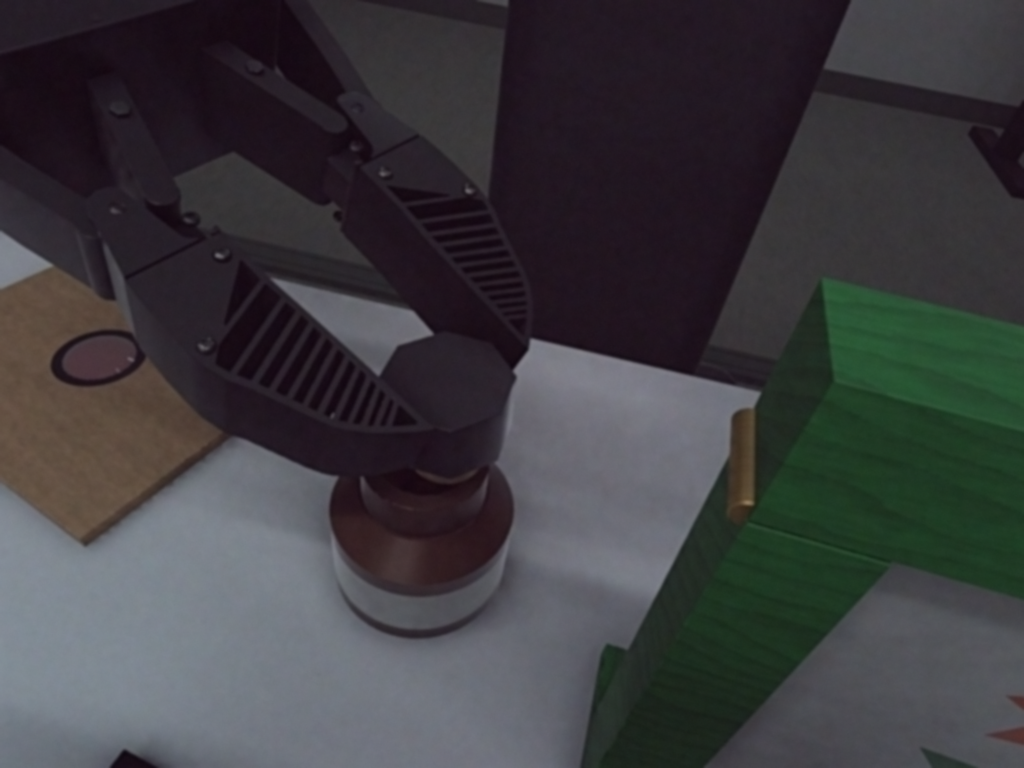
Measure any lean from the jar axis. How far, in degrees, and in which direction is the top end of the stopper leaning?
2.9° to the left
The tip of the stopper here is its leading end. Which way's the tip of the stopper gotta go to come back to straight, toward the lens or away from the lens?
Toward
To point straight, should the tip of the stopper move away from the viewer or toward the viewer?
toward
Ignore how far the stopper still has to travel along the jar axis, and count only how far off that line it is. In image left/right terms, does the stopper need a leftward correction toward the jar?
Yes
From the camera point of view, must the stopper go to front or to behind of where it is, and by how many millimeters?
To behind, 1 mm
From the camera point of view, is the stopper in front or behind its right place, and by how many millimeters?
In front, 1 mm
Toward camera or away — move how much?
1 mm away from the camera.
